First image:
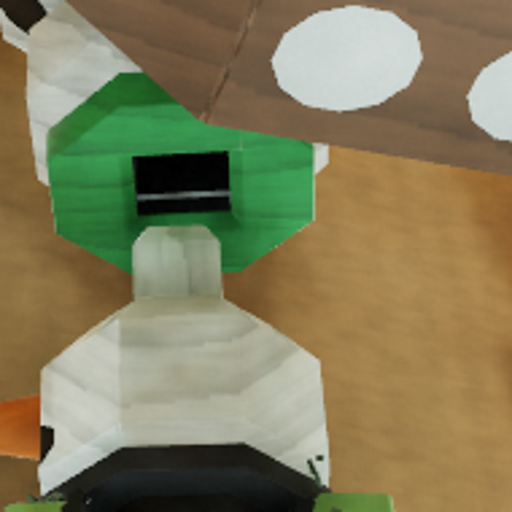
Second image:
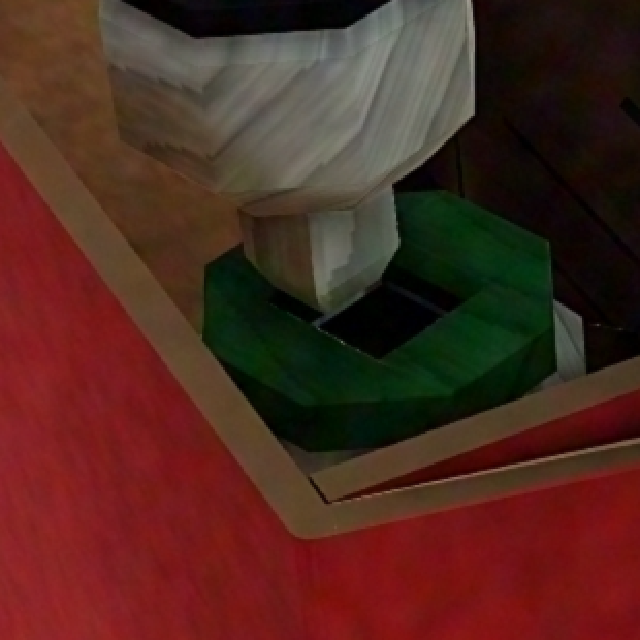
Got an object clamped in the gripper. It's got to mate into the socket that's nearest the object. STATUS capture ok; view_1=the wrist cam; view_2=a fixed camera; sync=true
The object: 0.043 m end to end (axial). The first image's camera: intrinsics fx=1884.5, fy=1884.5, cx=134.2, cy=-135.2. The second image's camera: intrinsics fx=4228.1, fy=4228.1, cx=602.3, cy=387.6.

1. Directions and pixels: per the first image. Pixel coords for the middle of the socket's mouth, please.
[182, 193]
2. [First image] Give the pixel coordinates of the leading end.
[176, 242]
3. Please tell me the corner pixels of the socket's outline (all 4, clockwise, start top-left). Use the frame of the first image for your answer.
[124, 160], [235, 154], [238, 226], [131, 231]
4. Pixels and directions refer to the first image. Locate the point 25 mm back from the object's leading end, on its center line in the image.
[184, 479]
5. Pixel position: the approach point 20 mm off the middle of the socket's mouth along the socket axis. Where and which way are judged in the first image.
[190, 372]
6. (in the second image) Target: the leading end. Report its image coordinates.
[327, 283]
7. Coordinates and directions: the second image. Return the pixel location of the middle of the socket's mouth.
[376, 293]
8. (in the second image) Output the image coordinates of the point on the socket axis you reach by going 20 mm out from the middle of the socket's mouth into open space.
[351, 59]
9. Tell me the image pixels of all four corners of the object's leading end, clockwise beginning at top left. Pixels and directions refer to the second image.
[260, 288], [329, 243], [393, 279], [324, 324]
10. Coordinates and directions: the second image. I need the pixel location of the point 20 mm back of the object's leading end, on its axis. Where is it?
[294, 48]
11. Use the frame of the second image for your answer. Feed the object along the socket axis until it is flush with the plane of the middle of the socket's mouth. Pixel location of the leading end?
[330, 313]
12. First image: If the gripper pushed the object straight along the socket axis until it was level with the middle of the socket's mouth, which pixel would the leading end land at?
[175, 220]
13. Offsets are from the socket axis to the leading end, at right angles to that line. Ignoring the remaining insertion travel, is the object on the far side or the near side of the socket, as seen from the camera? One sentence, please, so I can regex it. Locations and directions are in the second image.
It is on the near side.
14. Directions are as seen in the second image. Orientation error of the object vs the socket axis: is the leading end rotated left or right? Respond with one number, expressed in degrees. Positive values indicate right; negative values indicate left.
1
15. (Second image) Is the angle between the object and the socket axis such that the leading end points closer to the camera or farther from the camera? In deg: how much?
0°
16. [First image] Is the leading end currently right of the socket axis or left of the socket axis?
left
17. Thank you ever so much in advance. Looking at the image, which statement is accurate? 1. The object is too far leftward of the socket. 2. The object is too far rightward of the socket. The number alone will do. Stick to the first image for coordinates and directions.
1
